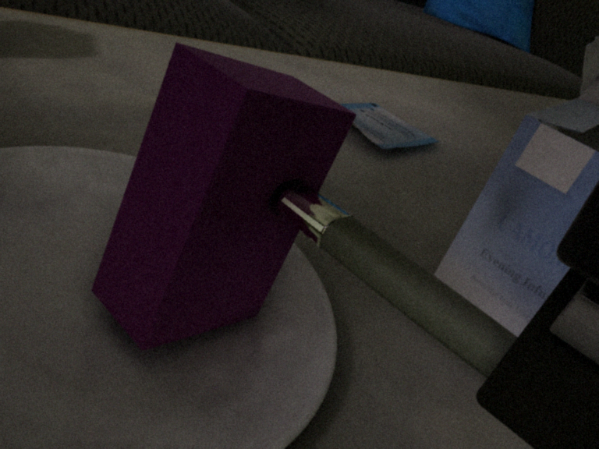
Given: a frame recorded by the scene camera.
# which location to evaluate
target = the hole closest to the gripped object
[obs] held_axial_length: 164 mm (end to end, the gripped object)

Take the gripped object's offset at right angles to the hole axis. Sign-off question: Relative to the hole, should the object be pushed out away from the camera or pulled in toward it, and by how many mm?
Out away from the camera, 1.6 mm
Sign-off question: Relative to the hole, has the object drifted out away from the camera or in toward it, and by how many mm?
In toward the camera, 1.6 mm
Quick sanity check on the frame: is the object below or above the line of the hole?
Above
